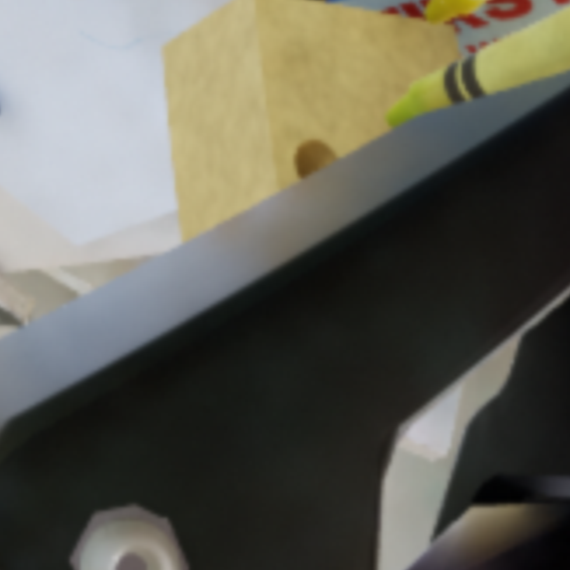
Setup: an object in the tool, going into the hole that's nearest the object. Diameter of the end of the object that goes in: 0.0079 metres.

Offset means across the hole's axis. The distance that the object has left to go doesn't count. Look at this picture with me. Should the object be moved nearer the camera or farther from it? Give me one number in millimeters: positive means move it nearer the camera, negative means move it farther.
+11.6 mm
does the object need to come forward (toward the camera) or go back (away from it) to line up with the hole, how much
forward, 11.6 mm
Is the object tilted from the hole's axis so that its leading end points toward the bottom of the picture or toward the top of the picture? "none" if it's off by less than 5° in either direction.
none
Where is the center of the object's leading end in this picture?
[390, 120]
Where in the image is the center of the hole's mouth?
[318, 166]
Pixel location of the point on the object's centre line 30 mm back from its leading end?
[524, 60]
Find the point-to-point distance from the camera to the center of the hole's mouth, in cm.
17.8 cm
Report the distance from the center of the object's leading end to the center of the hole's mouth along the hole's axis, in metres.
0.0069 m
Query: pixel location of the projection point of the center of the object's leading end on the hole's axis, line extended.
[345, 154]
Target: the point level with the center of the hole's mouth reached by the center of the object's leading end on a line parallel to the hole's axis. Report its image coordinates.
[363, 133]
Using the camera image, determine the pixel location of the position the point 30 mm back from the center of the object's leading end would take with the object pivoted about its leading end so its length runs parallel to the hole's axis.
[526, 57]
